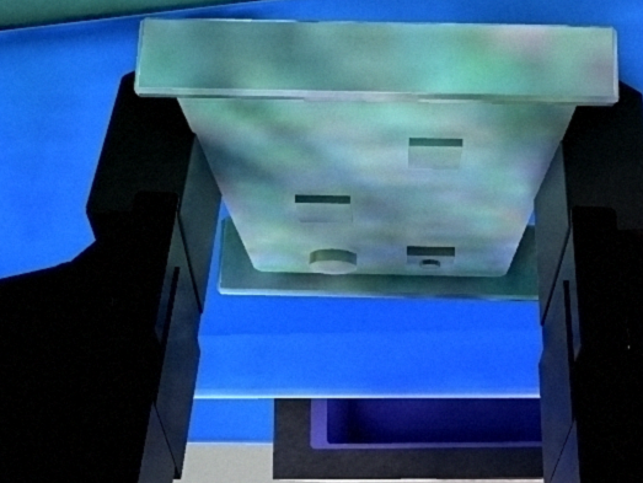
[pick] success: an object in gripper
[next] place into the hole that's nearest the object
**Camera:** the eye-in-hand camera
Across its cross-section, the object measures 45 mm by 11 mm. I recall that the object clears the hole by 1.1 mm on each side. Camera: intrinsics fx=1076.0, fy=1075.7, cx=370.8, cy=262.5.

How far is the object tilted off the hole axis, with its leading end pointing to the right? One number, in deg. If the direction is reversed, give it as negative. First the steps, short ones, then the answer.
Leading end at (380, 260)
50 mm back along its center line: (377, 119)
If it were straight, that would be at (237, 151)
The difference has a component of 133.5 px to the right
At about 9.87 px/mm, that's 133.5 / 9.87 = 13.5 mm
Its back end leans asin(13.5 / 50) = 16° that way, so its leading end points to the left
So: -16
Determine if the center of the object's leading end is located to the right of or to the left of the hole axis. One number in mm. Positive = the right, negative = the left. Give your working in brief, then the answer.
Leading end at (380, 260), hole at (457, 403)
Gap along the axis ≈ 40.3 mm
Pushed straight in, it lands at (444, 308)
Its miss has a component of 11.9 px to the left
Scale that way ≈ 5.66 px/mm
Offset = 11.9 / 5.66 = 2.1 mm
So: -2.1
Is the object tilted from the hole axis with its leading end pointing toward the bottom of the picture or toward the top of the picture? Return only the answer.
down
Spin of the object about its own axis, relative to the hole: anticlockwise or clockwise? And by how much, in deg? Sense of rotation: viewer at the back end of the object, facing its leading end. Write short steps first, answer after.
Across its leading end, its midline runs from (220, 256) to (541, 264)
Matched to the hole, that would run from (220, 259) to (541, 261)
So it's rolled about 1° clockwise
So: clockwise, 1 deg
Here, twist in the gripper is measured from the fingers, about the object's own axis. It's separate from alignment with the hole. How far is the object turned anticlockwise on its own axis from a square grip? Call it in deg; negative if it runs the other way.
1
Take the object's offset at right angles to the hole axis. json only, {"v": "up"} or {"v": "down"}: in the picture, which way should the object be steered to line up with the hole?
{"v": "down"}
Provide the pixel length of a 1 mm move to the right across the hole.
5.7
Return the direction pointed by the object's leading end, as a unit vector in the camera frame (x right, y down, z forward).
[0.01, 0.27, 0.96]
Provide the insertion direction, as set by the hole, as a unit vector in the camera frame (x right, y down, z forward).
[0.28, 0.21, 0.94]
